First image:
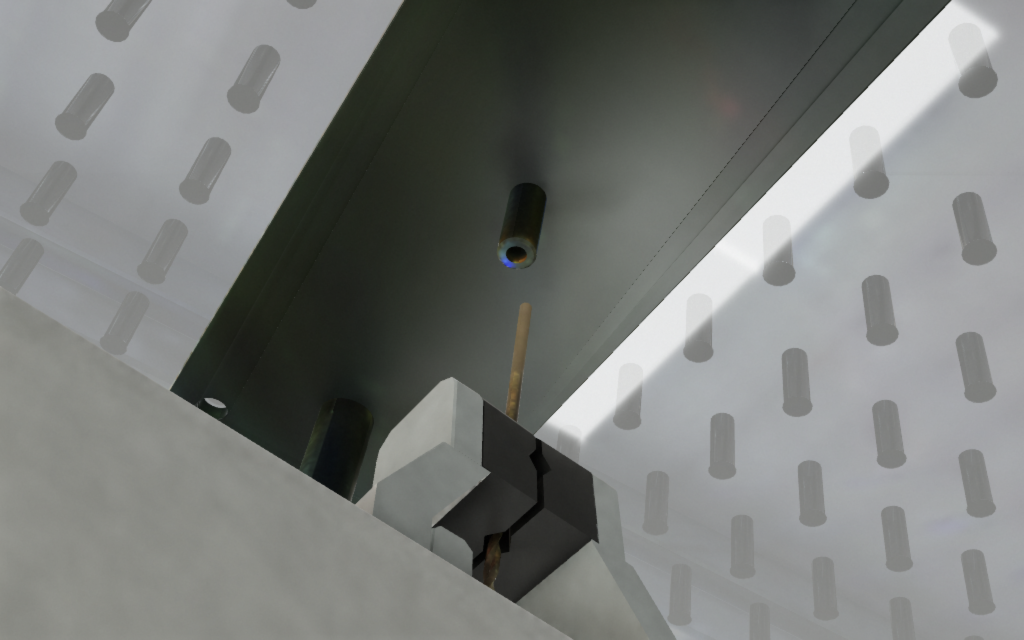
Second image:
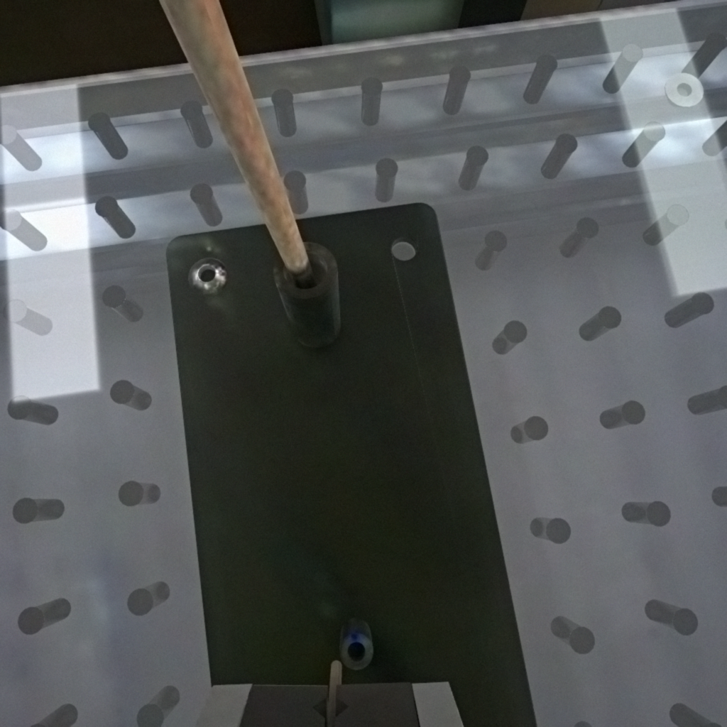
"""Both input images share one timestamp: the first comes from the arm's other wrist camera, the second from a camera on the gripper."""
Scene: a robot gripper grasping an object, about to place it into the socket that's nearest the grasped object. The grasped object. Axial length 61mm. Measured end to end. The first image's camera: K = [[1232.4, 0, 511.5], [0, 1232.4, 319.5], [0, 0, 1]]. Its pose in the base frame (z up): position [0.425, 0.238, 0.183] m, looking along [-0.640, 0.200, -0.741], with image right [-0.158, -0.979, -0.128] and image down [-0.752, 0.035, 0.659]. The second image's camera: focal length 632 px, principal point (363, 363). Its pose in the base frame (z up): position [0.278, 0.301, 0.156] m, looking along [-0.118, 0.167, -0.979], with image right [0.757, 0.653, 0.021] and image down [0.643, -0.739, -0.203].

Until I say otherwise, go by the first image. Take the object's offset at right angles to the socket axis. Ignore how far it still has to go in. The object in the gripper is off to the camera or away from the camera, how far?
Away from the camera, 2.0 mm.
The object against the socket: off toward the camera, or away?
away
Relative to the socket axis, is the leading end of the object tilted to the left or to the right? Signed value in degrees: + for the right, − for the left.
-2
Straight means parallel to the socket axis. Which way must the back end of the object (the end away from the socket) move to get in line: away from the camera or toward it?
Away from the camera
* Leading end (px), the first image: (525, 306)
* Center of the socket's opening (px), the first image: (516, 254)
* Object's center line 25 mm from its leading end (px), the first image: (512, 409)
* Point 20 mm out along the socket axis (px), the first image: (500, 333)
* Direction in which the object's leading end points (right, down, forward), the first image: [0.09, -0.62, 0.78]
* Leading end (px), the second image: (336, 665)
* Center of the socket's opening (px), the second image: (356, 651)
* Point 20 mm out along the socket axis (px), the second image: (357, 680)
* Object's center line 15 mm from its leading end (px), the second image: (334, 696)
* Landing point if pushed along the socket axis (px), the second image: (337, 651)
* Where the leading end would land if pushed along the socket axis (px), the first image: (533, 267)
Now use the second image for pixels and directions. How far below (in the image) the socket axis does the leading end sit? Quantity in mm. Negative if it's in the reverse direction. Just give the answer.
0.0
